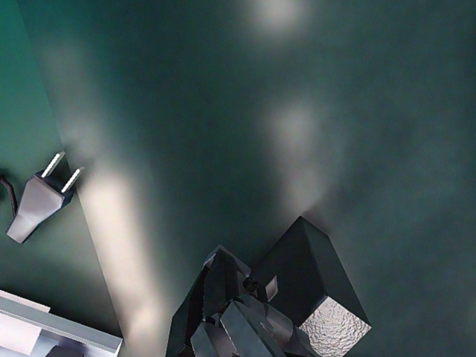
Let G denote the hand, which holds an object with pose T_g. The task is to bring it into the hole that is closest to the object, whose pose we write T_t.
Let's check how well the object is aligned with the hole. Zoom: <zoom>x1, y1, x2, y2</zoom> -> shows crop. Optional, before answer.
<zoom>180, 240, 280, 340</zoom>
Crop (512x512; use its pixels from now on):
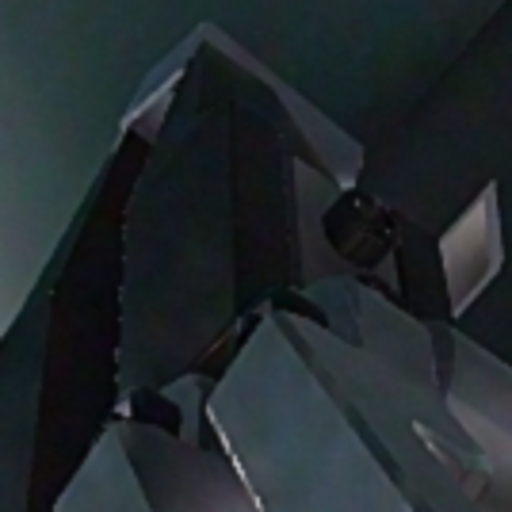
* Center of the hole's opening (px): (436, 289)
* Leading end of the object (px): (325, 208)
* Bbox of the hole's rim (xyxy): [386, 198, 491, 384]
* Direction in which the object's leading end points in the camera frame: [0.76, 0.64, 0.10]
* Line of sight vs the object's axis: 74°
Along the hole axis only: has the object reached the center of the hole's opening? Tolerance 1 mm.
No
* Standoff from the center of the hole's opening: 13.7 mm
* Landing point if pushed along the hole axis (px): (443, 290)
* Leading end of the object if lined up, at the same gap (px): (319, 207)
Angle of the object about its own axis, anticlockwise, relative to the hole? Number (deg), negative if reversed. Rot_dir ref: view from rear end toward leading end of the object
-18
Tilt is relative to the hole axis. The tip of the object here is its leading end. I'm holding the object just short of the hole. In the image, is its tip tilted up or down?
Down
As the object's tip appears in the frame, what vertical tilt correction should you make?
Tip tilted up
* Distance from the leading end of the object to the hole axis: 1.7 mm
